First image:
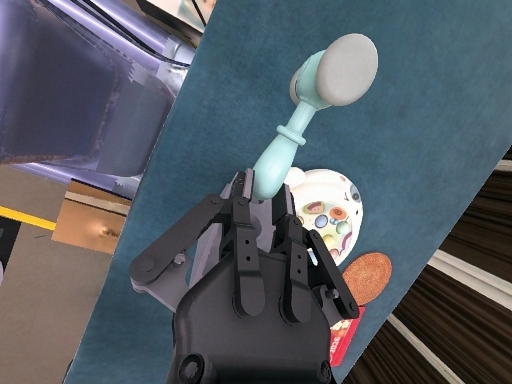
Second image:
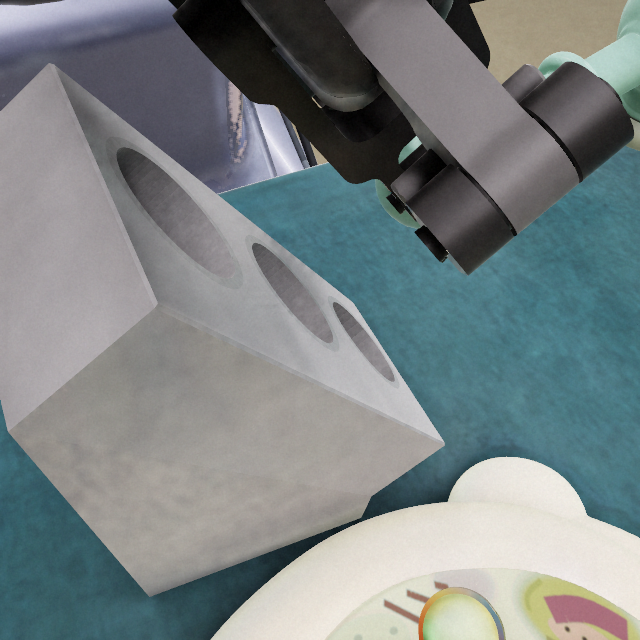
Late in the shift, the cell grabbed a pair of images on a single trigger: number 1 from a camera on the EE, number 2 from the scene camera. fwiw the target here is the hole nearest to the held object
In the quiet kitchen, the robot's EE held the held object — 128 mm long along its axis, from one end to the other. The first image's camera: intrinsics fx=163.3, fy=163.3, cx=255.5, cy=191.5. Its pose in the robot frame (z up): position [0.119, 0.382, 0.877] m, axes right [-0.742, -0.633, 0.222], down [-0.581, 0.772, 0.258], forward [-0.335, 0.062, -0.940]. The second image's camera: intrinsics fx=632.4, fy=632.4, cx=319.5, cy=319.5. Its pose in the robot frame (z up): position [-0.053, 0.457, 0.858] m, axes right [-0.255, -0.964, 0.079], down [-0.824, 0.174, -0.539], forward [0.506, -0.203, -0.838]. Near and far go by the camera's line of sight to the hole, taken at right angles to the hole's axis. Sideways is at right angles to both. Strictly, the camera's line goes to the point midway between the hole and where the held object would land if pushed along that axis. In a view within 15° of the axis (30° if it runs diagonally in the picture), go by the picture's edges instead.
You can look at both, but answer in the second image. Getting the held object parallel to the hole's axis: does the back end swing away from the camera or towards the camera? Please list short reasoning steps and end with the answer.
If it were straight, the held object would be seen about 89° from end-on
It's seen about 107° from end-on
Its back end leans 107 - 89 = 18° away from the camera, so its leading end points towards the camera
=> towards
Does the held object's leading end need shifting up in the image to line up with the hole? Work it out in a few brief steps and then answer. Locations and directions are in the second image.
Leading end at (382, 202), hole at (293, 292)
Gap along the axis ≈ 34.0 mm
Pushed straight in, it lands at (291, 276)
Its miss has a component of 13.7 px up in the image
Scale that way ≈ 3.48 px/mm
Offset = 13.7 / 3.48 = 3.9 mm
=> no
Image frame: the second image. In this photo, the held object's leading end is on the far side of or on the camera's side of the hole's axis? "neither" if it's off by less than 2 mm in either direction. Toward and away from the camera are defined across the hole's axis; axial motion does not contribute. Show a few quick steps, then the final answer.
The second image: leading end at (382, 202), hole at (293, 292)
The first image: leading end at (255, 197), hole at (247, 224)
Let g be the gap along the axis, d the offset away from the second image's camera, and s the offset downward in the second image
s ≈ -3.9 mm
In the second image it looks 35.9 mm out along the axis: 0.98 g + 0.2 d = 35.9
In the first image it looks -13.1 mm across the axis (right is positive): -0.89 d + 0.46 s = -13.1
Solving: g = 34.0 mm, d = 12.7 mm
=> far side
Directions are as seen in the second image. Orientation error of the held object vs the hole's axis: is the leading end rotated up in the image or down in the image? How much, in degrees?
up, 9°
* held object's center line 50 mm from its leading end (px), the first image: (281, 152)
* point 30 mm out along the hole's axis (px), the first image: (261, 210)
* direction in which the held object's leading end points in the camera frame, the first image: [-0.47, 0.81, 0.36]
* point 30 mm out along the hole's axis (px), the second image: (378, 224)
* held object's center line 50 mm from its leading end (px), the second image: (526, 122)
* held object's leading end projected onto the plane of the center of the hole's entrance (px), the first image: (240, 214)
